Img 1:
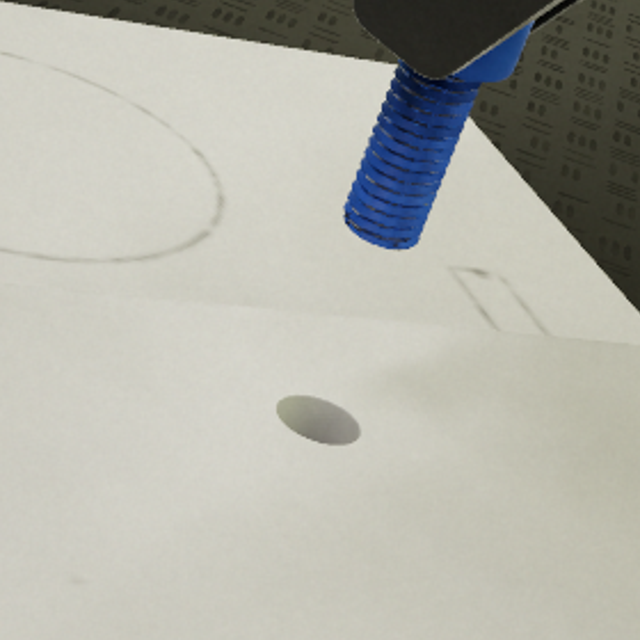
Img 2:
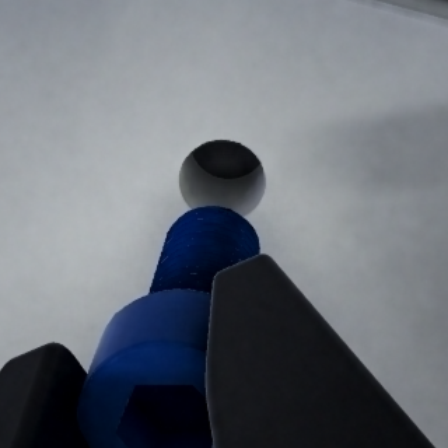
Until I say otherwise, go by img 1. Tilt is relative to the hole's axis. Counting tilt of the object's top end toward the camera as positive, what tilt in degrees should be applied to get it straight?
-3.8°
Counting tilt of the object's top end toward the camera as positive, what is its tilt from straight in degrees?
3.8°
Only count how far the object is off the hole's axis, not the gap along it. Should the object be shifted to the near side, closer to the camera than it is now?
Yes
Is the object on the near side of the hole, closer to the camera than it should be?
No
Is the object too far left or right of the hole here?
left
